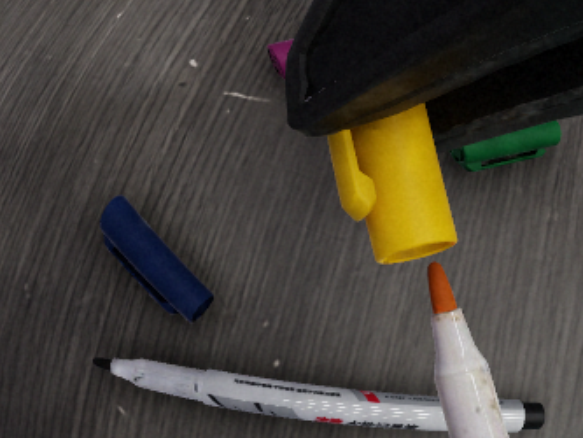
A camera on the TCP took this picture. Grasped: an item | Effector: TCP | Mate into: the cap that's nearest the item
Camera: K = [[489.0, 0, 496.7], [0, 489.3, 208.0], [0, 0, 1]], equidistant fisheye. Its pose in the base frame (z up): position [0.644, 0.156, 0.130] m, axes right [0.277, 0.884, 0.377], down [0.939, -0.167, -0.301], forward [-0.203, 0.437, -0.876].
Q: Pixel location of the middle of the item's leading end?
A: x=433, y=262

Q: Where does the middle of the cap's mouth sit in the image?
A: x=417, y=252

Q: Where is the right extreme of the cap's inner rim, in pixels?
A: x=451, y=244

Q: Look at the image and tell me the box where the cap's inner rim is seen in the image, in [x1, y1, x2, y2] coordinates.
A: [382, 242, 451, 262]

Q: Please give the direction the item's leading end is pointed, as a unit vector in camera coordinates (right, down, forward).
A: [-0.24, -0.96, 0.12]

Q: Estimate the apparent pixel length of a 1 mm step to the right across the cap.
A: 7.9

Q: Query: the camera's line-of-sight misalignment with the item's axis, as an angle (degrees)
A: 88

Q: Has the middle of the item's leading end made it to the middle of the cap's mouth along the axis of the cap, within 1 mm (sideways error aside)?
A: yes

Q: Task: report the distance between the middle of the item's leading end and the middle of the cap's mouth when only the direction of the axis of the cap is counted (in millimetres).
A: 0.6

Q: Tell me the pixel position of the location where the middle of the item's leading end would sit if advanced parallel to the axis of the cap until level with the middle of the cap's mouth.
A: x=432, y=257

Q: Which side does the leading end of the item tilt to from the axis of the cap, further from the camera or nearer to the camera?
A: nearer

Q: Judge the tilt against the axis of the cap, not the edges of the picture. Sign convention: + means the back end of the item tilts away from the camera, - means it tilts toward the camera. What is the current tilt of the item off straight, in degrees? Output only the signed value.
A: +4

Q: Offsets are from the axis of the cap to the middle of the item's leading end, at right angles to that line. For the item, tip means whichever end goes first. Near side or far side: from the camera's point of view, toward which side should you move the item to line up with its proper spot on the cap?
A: Near side

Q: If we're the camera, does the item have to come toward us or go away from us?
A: toward us

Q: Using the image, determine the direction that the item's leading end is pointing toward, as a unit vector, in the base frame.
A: [-1.00, 0.00, 0.09]

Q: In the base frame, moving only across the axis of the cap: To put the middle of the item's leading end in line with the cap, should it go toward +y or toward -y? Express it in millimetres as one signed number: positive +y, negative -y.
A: -4.1

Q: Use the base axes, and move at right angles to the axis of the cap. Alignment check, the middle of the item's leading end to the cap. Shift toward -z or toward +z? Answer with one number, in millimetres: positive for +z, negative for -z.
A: 7.5

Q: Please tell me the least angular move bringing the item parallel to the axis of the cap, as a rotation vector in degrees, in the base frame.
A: [0, -4, 0]
